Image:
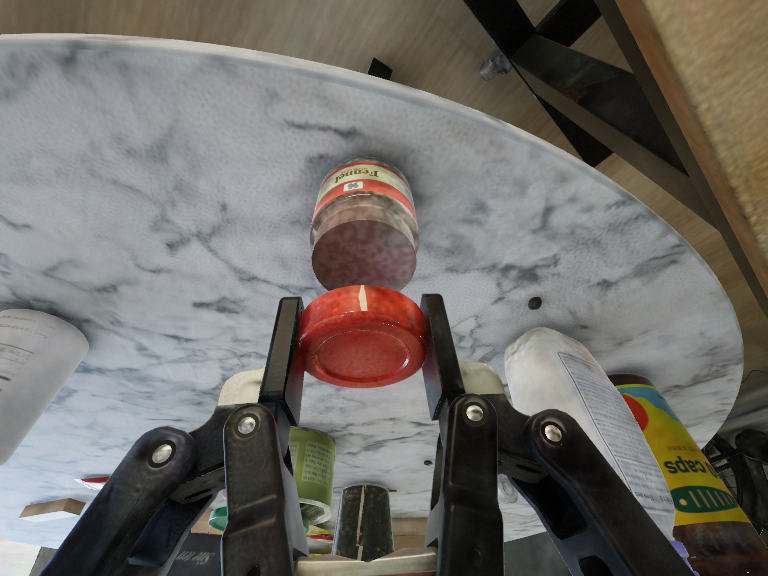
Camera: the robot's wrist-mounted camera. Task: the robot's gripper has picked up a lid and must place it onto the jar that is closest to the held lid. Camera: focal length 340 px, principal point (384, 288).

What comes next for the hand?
Swing the lid's back end 3 degrees to the near side, pivoting on its leading end. Shift the lid 11 mm to the near side. Then push it straight on.
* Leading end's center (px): (363, 327)
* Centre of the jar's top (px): (364, 265)
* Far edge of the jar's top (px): (364, 302)
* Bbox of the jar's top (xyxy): [310, 219, 416, 301]
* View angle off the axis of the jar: 39 degrees
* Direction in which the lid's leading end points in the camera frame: [-0.04, -0.73, 0.69]
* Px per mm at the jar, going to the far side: 2.0
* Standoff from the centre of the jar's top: 21 mm
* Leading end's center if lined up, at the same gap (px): (364, 306)
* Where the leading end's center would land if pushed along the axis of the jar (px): (363, 286)
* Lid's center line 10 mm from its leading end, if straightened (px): (363, 350)
